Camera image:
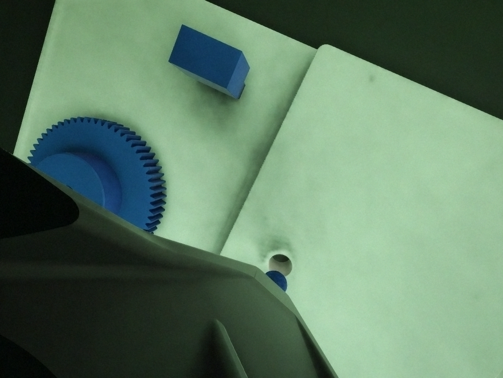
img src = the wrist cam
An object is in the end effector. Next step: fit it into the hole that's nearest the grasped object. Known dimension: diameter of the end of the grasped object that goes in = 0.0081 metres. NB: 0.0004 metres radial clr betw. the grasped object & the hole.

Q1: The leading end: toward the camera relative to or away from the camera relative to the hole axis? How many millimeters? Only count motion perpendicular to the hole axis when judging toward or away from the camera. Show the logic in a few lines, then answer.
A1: Leading end at (274, 283), hole at (279, 265)
Gap along the axis ≈ 15.8 mm
Pushed straight in, it lands at (277, 262)
Its miss has a component of 2.9 px toward the camera
Scale that way ≈ 2.54 px/mm
Offset = 2.9 / 2.54 = 1.1 mm
Answer: toward, 1.1 mm
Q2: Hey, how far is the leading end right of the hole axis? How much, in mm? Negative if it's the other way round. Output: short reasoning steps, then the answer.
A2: Leading end at (274, 283), hole at (279, 265)
Gap along the axis ≈ 15.8 mm
Pushed straight in, it lands at (277, 262)
Its miss has a component of 3.1 px left
Scale that way ≈ 2.71 px/mm
Offset = 3.1 / 2.71 = 1.1 mm
Answer: -1.1
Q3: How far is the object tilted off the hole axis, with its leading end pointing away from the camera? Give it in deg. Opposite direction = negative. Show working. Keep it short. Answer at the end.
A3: Leading end at (274, 283)
10 mm back along its center line: (267, 295)
If it were straight, that would be at (271, 301)
The difference has a component of 5.0 px toward the camera
At about 3.38 px/mm, that's 5.0 / 3.38 = 1.5 mm
Its back end leans asin(1.5 / 10) = 9° that way, so its leading end points away from the camera
Answer: 9
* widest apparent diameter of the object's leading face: 27 px
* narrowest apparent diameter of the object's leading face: 25 px
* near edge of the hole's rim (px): (281, 254)
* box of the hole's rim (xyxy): [268, 254, 291, 277]
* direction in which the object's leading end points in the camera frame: [0.27, 0.03, 0.96]
